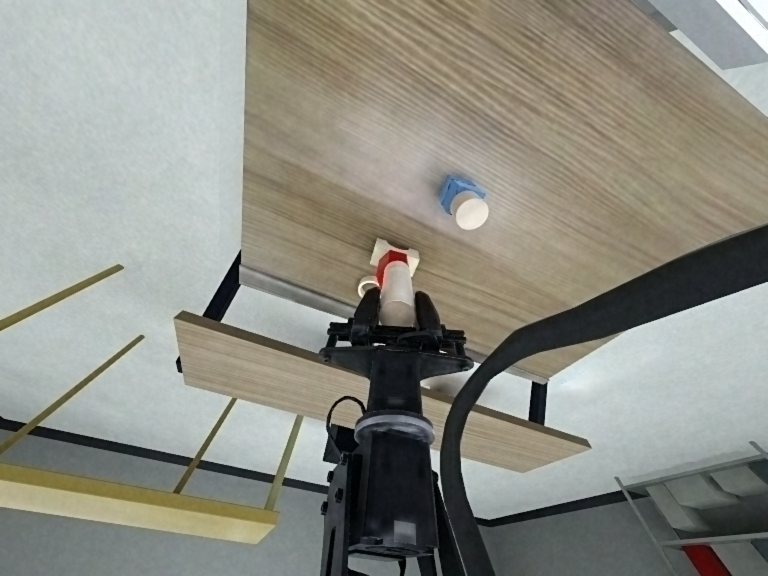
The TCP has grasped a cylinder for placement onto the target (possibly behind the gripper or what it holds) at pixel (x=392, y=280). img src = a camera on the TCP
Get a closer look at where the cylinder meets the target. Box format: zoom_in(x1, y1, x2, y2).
zoom_in(300, 200, 480, 380)
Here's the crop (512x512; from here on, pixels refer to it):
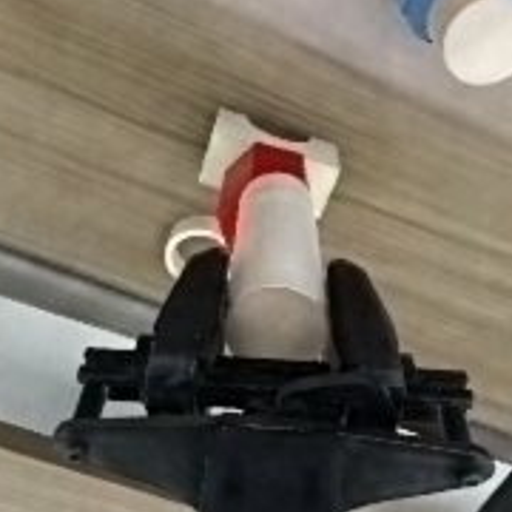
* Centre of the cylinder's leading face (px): (276, 206)
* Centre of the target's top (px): (264, 227)
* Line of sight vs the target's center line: 34 deg
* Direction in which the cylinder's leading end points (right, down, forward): [0.07, -0.45, 0.89]
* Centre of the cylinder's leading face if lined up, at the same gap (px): (263, 234)
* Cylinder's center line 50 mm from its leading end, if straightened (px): (273, 284)
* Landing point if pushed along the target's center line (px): (276, 200)
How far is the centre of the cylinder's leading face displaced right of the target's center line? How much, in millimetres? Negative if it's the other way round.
4.7
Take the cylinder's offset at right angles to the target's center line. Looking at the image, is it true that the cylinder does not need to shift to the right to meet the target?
Yes
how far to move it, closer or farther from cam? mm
farther, 13.8 mm
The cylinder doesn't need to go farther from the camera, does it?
Yes, it does.
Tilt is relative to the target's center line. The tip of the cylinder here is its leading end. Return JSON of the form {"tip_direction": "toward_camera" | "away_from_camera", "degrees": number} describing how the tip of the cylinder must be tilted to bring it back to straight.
{"tip_direction": "toward_camera", "degrees": 9}
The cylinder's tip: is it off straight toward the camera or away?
Away, by 9°.
